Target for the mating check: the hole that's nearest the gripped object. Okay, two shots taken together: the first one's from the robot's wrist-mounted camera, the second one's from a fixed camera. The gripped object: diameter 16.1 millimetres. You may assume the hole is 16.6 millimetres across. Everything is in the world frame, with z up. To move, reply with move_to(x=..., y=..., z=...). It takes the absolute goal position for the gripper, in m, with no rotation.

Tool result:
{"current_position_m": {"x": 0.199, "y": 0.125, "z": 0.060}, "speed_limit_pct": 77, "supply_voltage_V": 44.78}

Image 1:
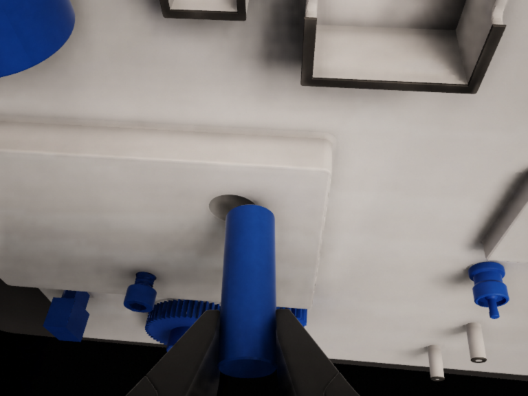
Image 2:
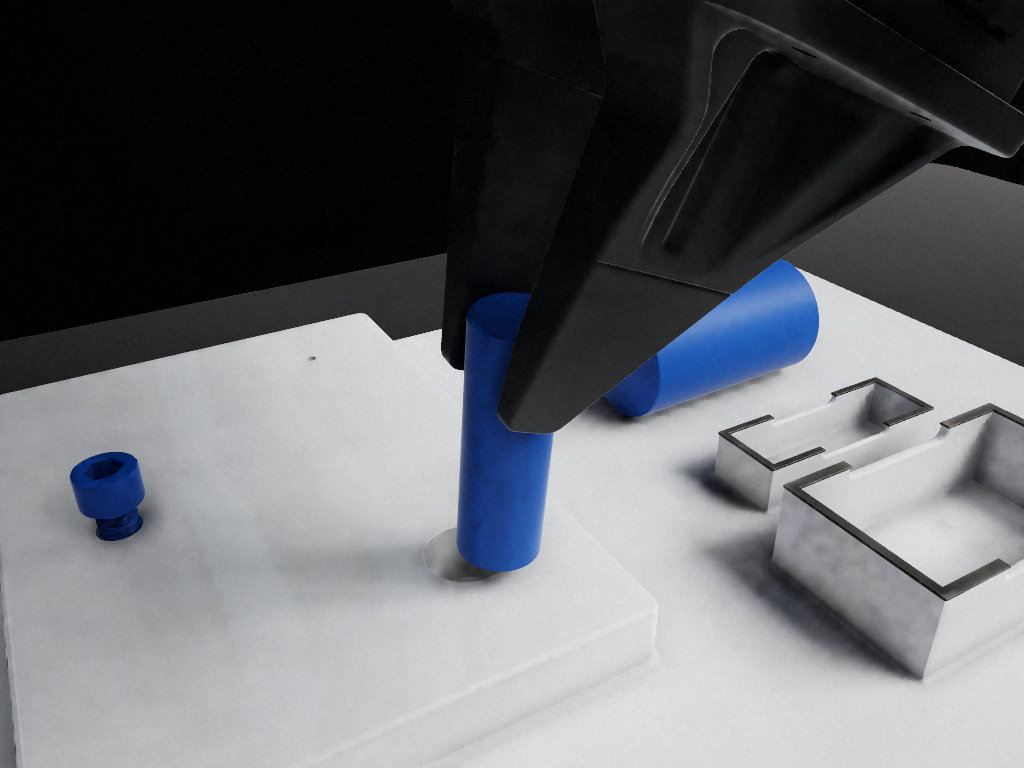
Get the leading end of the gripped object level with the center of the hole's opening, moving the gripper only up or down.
move_to(x=0.199, y=0.125, z=0.055)
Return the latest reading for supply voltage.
44.78 V
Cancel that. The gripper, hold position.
move_to(x=0.199, y=0.125, z=0.060)
